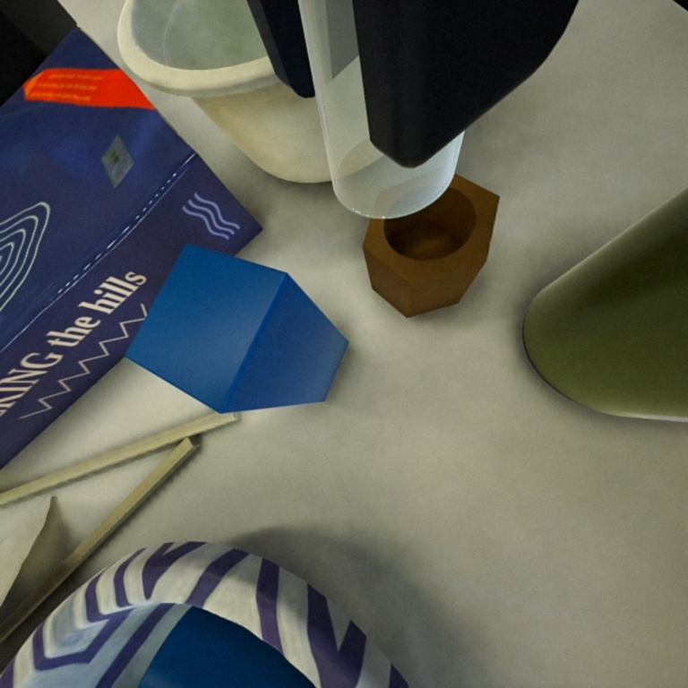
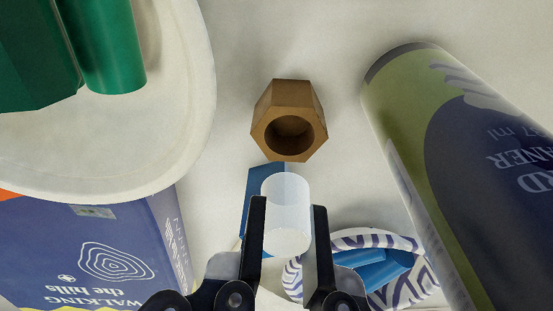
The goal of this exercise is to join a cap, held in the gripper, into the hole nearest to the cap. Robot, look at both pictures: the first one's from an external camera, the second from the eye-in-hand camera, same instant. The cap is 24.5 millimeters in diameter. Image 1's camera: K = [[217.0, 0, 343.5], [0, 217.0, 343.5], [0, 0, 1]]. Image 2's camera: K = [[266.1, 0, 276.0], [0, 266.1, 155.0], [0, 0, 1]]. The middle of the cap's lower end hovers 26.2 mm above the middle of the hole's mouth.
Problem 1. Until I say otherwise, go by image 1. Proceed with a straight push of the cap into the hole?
Not yet. Swing the cap's rear end 3 degrees to the left and 3 degrees nearer to the camera, pivoting on its leading end. Move the cap 10.0 mm to the right and 10.3 mm further from the camera. Then guide it straight in.
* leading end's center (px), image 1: (390, 170)
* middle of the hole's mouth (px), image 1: (427, 221)
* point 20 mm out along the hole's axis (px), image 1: (439, 155)
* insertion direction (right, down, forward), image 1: [0.23, 0.23, 0.95]
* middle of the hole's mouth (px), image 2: (289, 136)
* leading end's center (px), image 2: (285, 190)
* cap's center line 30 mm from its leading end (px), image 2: (285, 240)
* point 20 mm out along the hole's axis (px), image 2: (289, 161)
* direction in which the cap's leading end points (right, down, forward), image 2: [0.02, -0.60, 0.80]
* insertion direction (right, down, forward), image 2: [0.03, -0.65, 0.76]
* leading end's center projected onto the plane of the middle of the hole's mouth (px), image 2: (285, 156)
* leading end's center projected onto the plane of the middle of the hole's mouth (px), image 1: (392, 251)
